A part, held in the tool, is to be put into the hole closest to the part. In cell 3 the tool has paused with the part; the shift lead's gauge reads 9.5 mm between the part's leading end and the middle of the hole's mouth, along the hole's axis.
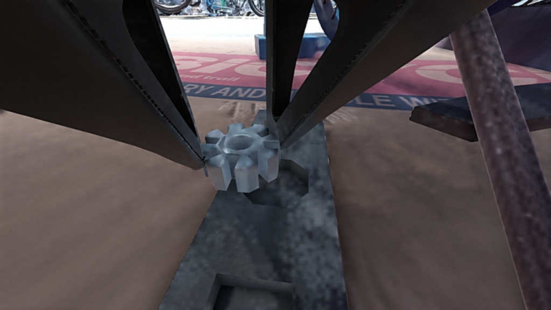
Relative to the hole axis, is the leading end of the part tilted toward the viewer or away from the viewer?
away
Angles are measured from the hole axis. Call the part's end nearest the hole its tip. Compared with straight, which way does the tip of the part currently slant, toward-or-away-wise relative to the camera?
Away from the camera
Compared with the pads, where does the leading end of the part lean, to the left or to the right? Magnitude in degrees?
1° left
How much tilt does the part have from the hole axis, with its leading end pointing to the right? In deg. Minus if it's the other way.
0
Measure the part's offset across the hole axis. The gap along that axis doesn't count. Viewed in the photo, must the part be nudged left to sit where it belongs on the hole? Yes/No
No
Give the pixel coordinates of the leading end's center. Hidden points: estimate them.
(243, 165)
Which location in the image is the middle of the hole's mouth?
(274, 178)
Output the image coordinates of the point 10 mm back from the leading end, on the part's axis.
(240, 146)
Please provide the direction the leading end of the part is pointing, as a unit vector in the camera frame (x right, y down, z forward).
[0.00, 0.80, 0.60]
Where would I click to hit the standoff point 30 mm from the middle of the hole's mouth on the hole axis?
(273, 118)
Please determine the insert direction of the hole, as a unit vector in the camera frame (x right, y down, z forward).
[0.02, 0.82, 0.57]
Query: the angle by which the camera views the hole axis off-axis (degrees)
49
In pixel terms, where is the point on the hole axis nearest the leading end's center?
(274, 162)
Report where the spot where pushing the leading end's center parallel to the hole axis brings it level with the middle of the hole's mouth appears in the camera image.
(245, 182)
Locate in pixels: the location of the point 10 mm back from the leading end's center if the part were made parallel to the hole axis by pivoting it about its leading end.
(240, 145)
